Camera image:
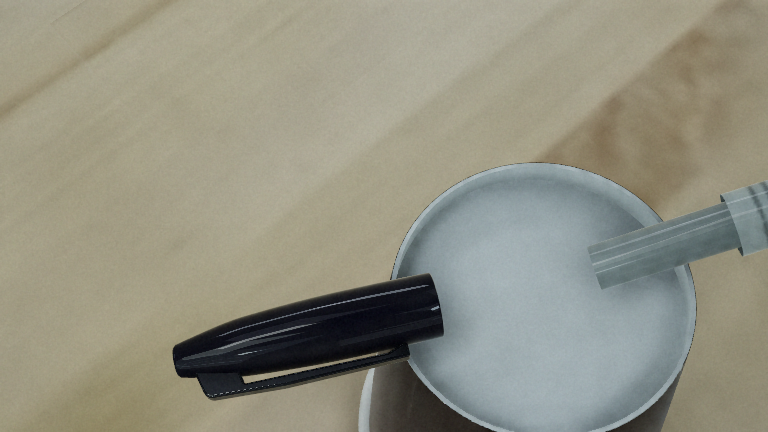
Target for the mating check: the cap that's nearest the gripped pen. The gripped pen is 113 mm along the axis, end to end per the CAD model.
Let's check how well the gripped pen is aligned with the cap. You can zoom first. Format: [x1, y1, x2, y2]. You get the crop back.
[358, 22, 768, 432]
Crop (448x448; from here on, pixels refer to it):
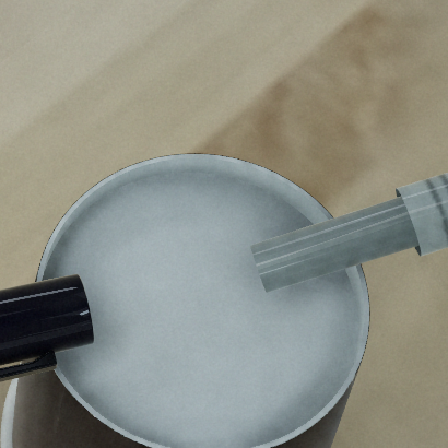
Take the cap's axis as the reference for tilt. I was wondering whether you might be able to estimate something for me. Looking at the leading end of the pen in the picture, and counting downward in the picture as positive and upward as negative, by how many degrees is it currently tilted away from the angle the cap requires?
+5°
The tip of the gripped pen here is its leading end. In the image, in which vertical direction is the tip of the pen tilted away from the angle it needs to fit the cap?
Down
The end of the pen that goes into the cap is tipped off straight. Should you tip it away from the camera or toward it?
toward
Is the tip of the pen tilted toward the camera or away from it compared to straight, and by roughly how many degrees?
Away from the camera, 17°
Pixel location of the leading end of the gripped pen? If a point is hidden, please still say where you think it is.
(258, 269)
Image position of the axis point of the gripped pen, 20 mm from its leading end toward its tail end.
(370, 233)
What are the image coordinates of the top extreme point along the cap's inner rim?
(79, 279)
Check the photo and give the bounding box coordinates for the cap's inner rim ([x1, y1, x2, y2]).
[79, 279, 92, 337]
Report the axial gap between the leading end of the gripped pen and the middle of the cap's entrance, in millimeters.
31
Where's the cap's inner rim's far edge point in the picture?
(83, 309)
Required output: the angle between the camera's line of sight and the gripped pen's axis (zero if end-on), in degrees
88
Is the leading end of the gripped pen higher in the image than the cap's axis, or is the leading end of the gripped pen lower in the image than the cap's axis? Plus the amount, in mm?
0 mm
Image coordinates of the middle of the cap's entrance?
(86, 308)
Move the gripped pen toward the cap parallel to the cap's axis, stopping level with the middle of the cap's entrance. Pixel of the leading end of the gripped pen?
(86, 306)
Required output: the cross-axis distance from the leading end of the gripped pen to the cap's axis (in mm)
2
